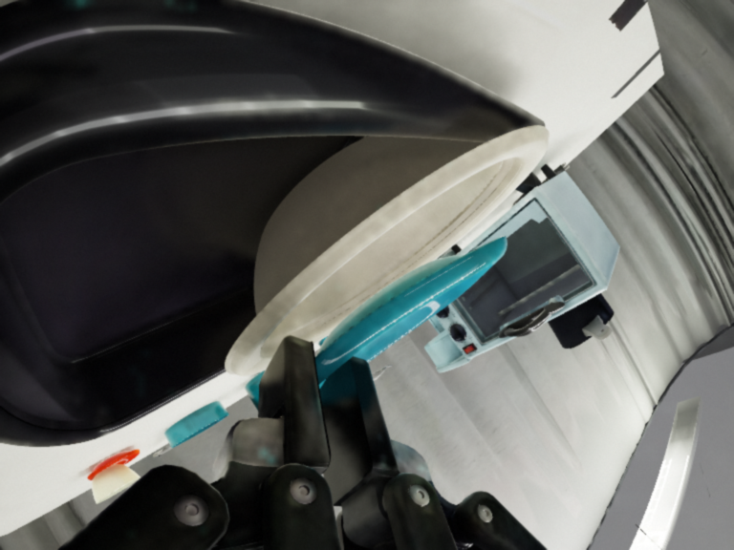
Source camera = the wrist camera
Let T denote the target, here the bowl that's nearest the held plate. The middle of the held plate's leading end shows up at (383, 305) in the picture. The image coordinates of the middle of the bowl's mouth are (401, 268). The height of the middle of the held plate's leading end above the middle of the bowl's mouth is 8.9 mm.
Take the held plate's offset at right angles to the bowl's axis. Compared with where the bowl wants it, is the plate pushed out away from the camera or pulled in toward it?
Pulled in

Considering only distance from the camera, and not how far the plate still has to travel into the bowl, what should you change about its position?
Move it farther from the camera

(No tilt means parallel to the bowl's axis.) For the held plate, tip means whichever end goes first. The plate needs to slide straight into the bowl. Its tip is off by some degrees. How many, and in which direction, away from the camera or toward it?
5.9 degrees, away from the camera.
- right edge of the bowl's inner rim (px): (524, 176)
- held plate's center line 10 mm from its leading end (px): (398, 327)
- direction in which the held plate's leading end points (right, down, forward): [-0.57, -0.78, 0.26]
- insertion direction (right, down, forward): [-0.58, -0.80, 0.16]
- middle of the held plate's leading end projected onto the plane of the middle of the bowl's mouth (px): (369, 287)
